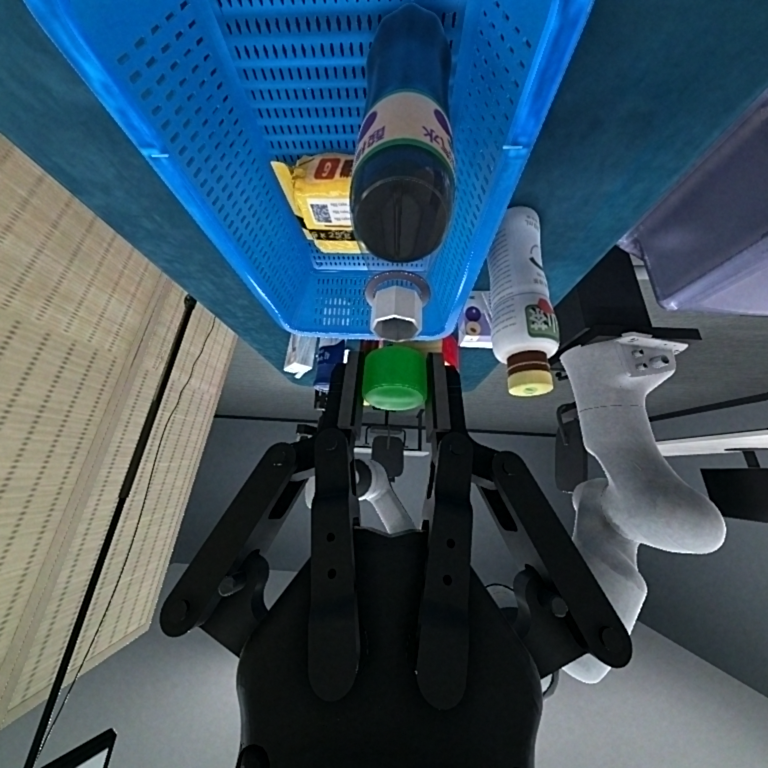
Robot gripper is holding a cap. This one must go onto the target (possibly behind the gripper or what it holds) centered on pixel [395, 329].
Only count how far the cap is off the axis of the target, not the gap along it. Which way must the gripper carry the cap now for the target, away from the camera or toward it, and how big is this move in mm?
Toward the camera, 7.6 mm.
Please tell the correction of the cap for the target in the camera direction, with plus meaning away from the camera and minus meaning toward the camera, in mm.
-7.6 mm
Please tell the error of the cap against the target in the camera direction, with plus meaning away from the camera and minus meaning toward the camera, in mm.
+7.6 mm
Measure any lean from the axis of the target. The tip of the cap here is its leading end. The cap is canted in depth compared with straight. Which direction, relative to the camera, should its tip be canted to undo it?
Toward the camera
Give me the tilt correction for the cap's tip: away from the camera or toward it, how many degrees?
Toward the camera, 9.1°
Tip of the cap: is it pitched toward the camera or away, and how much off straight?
Away, 9.1°
